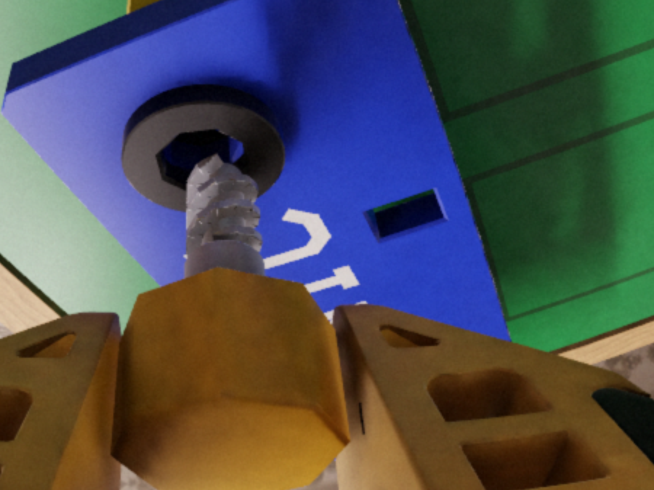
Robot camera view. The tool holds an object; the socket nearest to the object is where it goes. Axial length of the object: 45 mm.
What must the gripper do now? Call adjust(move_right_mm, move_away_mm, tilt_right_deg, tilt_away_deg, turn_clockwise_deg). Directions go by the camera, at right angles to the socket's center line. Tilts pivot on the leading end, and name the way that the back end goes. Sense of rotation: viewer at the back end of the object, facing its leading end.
adjust(-2.6, -1.5, 1, 6, 0)
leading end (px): (221, 176)
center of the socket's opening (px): (203, 162)
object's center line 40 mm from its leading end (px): (228, 417)
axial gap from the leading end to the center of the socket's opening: 1.6 mm
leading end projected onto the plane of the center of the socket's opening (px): (221, 168)
